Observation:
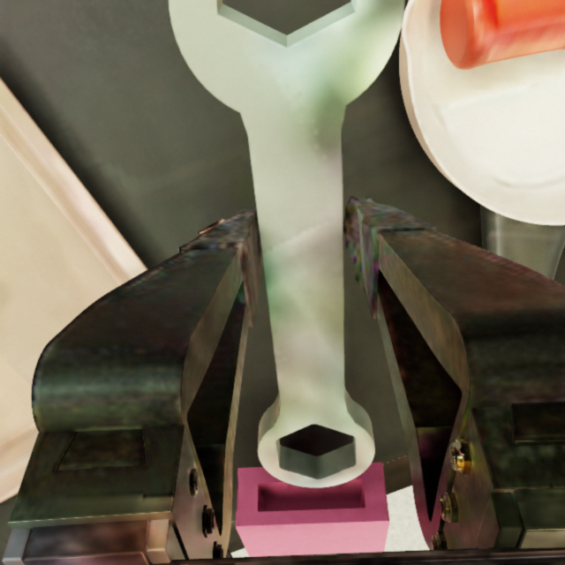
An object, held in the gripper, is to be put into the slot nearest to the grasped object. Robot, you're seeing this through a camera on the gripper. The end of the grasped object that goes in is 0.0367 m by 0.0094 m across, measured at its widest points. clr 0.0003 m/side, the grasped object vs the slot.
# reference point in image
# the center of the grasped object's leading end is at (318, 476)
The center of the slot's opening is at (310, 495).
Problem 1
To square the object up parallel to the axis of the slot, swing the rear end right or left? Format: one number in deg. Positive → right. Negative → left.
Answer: -1

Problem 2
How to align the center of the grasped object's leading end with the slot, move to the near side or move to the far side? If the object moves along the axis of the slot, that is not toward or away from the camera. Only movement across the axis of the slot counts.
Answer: Near side

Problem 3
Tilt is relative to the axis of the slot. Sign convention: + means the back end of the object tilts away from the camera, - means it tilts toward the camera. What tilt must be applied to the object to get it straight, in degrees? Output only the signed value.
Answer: -14

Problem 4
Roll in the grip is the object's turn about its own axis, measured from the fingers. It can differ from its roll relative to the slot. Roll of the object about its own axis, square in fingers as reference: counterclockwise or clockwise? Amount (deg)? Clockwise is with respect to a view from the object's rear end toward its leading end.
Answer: Clockwise, 1 degree

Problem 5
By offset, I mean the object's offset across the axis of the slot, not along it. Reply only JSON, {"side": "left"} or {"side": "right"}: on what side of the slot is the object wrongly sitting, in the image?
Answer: {"side": "right"}
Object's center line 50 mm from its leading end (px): (312, 371)
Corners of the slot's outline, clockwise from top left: (258, 482), (362, 478), (365, 507), (257, 511)
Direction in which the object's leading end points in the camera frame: [0.07, 0.80, 0.60]
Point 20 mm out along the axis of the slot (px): (308, 473)
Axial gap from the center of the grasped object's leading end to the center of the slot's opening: 12.2 mm
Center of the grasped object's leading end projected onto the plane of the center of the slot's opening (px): (319, 488)
